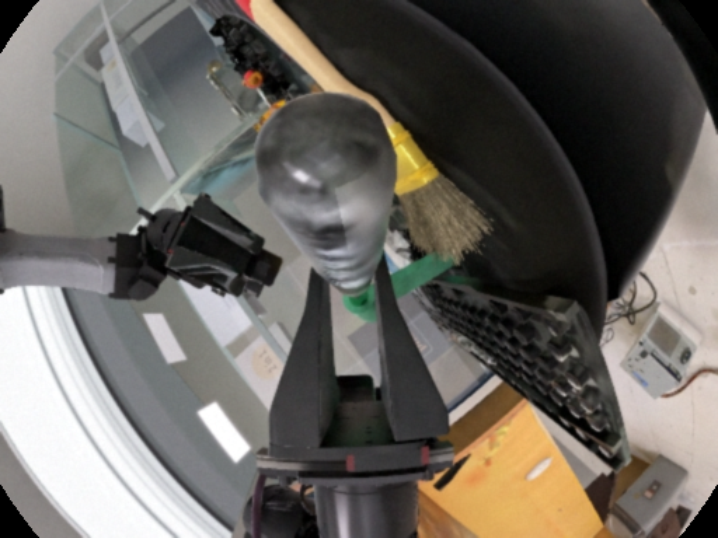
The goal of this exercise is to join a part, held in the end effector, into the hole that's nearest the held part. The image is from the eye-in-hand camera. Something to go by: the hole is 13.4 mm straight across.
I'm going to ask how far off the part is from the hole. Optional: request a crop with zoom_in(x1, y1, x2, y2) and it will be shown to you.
zoom_in(290, 240, 440, 390)
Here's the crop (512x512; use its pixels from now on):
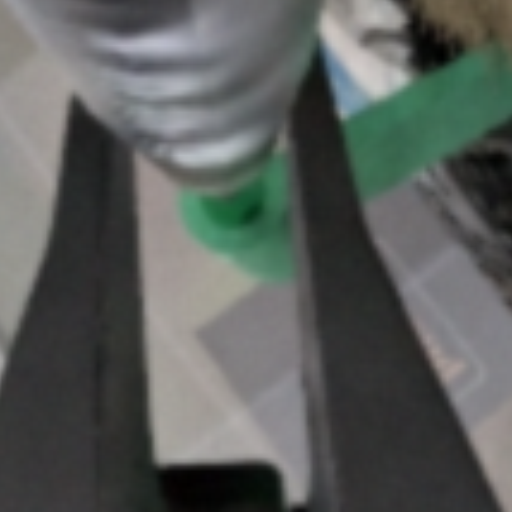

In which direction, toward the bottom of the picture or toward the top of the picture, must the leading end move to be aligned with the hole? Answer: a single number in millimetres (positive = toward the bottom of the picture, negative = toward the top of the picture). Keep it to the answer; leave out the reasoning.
-0.1

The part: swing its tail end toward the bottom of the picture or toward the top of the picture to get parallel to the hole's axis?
up

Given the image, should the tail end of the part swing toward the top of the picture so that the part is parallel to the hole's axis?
yes

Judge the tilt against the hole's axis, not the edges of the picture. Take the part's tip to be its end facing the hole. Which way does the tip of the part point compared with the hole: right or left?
Left

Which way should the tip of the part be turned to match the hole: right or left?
Right
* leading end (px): [226, 190]
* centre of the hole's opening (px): [233, 195]
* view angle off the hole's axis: 22 degrees
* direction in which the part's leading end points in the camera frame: [0.03, 0.25, 0.97]
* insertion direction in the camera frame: [0.27, 0.34, 0.90]
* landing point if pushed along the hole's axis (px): [233, 196]
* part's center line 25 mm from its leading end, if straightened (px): [184, 151]
